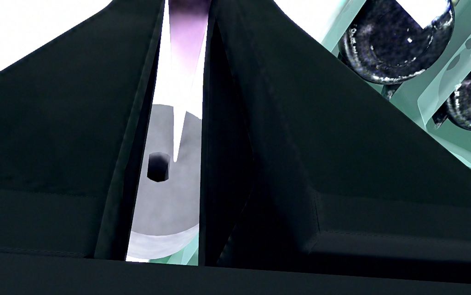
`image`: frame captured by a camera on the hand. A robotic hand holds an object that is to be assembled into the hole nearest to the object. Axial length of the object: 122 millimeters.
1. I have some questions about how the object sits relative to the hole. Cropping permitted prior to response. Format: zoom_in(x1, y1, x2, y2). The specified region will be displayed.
zoom_in(110, 110, 210, 210)
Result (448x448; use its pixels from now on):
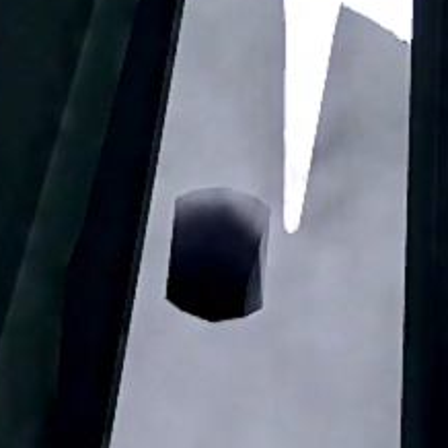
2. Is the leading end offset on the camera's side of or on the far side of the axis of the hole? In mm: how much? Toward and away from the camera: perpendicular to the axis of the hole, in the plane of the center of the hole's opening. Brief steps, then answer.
Leading end at (293,197), hole at (218,253)
Gap along the axis ≈ 0.9 mm
Pushed straight in, it lands at (291,202)
Its miss has a component of 69.8 px away from the camera
Scale that way ≈ 13.31 px/mm
Offset = 69.8 / 13.31 = 5.2 mm
Answer: 5.2 mm to the far side
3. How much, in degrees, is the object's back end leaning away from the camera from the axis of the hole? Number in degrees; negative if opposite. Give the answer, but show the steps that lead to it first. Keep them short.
If it were straight, the object would be seen about 22° from end-on
It's seen about 34° from end-on
Its back end leans 34 - 22 = 12° away from the camera, so its leading end points towards the camera
Answer: 12
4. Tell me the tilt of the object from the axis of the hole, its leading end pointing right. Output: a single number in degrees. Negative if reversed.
7
